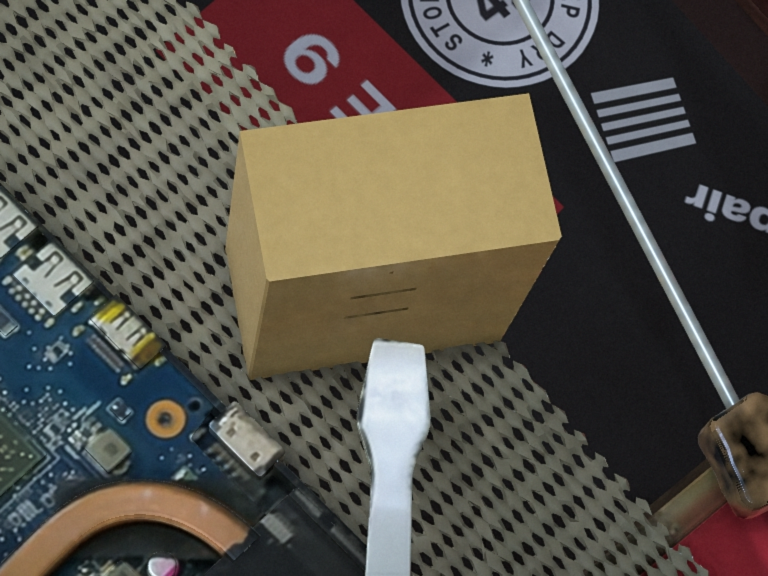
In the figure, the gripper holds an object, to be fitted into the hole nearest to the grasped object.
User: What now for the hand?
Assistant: Swing the object's rear end 13° right and 3° away from the camera, pivoting on its leading end. Twist it 9° clockwise, as seen from its rear end. Move the object 1.1 mm left and 3.5 mm away from the camera. Then guide it straight in.
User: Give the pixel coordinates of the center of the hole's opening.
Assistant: (383, 293)
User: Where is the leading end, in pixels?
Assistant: (398, 338)
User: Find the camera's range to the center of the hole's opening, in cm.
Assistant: 39.2 cm
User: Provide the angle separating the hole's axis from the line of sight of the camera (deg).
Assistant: 73°
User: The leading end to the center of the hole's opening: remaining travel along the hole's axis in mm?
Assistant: 10.6 mm
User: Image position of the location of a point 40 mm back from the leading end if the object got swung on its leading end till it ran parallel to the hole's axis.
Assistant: (438, 541)
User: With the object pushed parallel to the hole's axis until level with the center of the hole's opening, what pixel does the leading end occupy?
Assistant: (387, 287)
